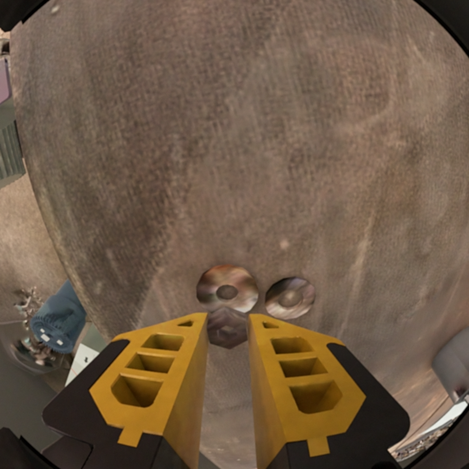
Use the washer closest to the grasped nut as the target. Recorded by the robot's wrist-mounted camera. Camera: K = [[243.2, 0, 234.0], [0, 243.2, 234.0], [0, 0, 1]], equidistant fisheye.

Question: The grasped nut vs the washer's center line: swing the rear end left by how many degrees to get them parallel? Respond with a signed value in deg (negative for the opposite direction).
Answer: -1
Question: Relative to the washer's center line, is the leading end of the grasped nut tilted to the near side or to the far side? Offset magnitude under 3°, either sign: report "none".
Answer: Far side
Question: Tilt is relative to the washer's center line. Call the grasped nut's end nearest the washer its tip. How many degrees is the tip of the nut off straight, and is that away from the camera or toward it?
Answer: 5°, away from the camera
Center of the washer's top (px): (227, 293)
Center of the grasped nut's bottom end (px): (227, 323)
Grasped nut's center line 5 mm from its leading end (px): (227, 331)
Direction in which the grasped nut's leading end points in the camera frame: [-0.01, -0.31, 0.95]
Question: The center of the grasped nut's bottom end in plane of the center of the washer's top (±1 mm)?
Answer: No
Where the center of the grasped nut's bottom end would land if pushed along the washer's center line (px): (227, 294)
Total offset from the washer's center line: 0.04 cm
